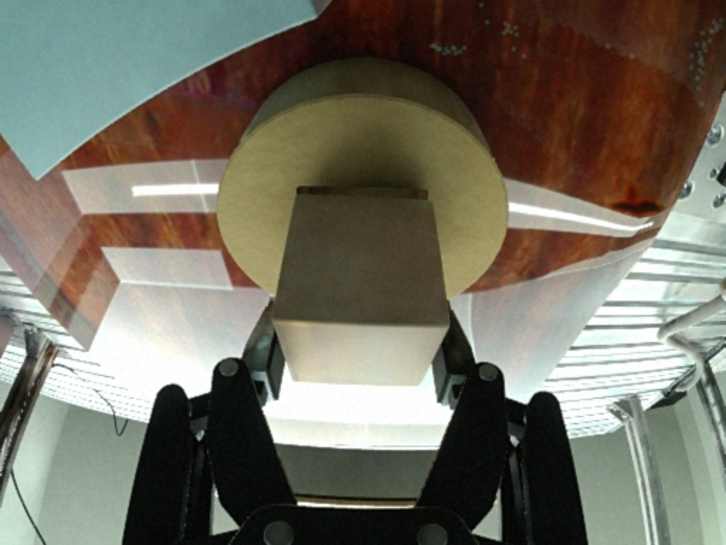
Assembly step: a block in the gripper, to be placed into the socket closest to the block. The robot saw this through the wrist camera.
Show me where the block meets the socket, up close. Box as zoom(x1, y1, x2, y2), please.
zoom(180, 60, 520, 400)
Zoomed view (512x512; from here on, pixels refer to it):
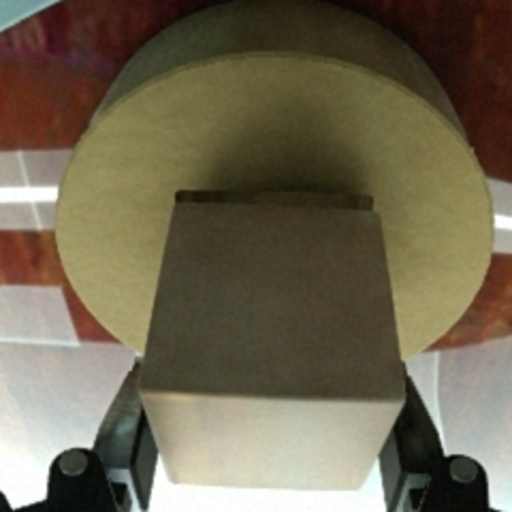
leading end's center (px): x=273, y=272
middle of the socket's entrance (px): x=272, y=265
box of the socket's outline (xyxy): [173, 190, 374, 327]
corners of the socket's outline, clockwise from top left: x=173, y=190, x=374, y=195, x=352, y=327, x=191, y=322
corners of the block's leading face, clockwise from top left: x=173, y=199, x=381, y=209, x=351, y=331, x=188, y=324
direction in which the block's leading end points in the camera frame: [0.02, -0.80, 0.60]
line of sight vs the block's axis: 48°

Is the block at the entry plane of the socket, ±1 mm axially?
no
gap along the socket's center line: 7.0 mm
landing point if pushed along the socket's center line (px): x=273, y=257
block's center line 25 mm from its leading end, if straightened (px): x=270, y=335

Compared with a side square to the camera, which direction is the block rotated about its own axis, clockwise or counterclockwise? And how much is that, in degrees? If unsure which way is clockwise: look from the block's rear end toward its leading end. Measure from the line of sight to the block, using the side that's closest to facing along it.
1° clockwise

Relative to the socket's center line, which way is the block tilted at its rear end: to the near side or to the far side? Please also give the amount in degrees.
4° to the far side

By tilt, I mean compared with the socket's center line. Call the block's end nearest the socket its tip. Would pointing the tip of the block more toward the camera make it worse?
Yes

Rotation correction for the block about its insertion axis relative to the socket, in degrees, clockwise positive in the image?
-2

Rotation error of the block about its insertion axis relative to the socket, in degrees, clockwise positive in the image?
+2

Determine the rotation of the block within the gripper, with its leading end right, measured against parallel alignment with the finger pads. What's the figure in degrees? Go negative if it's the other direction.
0

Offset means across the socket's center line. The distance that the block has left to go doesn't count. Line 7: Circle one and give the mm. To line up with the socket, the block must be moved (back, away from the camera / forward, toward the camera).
Back, away from the camera, 3.4 mm
